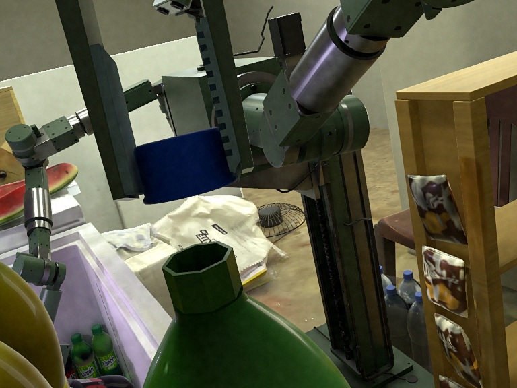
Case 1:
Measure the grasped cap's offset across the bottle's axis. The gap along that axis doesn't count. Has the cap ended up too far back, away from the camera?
No

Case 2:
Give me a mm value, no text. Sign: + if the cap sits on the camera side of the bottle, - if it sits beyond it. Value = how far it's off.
2.0

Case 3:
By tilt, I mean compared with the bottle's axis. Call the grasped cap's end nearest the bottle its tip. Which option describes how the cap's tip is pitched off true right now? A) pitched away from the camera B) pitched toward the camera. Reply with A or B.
B

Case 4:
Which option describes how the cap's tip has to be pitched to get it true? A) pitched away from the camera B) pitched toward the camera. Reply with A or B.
A

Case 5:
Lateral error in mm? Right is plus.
3.9 mm
